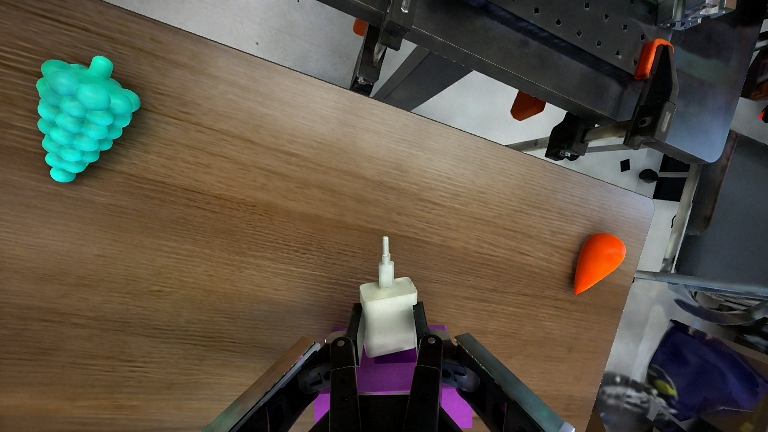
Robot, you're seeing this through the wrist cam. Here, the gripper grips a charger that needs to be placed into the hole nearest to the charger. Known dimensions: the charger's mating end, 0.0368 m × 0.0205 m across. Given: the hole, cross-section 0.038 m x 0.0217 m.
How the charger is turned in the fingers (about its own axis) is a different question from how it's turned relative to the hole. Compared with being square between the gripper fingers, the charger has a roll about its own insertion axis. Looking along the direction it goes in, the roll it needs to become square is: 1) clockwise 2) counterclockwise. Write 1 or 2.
1
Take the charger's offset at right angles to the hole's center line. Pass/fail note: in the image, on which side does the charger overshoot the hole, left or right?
Left
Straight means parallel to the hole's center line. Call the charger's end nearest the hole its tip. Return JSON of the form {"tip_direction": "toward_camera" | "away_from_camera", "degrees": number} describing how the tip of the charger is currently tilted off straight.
{"tip_direction": "away_from_camera", "degrees": 13}
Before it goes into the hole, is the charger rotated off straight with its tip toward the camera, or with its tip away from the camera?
It's rotated with its tip away from the camera.
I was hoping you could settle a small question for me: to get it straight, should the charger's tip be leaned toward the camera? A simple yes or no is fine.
Yes
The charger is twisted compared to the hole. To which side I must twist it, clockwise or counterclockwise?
Clockwise
